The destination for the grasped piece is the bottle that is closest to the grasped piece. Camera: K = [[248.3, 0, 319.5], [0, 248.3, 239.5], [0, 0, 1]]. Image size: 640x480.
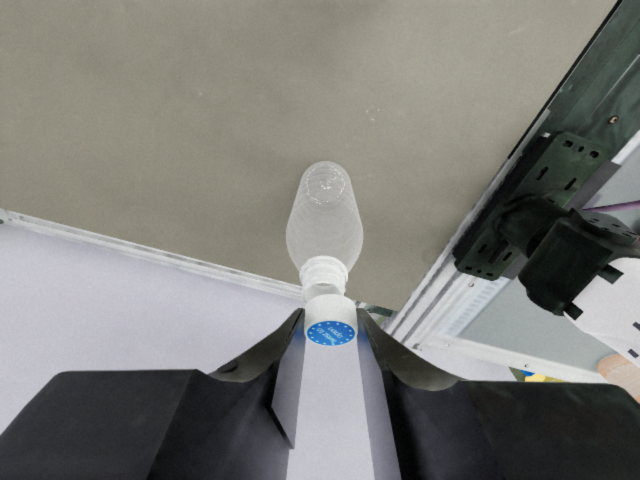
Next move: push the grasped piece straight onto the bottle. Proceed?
No. Tilt the grasped piece's rear end 9° closer to the camera, pivoting on its leading end. Shift the grasped piece 4.5 mm left and 5.3 mm closer to the camera. Then push it straight on.

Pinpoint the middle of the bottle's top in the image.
(323, 297)

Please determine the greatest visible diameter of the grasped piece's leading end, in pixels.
51

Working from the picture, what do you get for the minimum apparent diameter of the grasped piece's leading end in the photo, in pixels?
30

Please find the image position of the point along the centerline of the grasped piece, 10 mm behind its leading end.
(330, 325)

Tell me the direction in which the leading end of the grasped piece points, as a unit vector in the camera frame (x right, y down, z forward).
[0.02, -0.65, 0.76]

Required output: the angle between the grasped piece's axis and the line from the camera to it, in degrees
56

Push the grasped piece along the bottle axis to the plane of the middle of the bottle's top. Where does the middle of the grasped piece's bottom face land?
(330, 303)
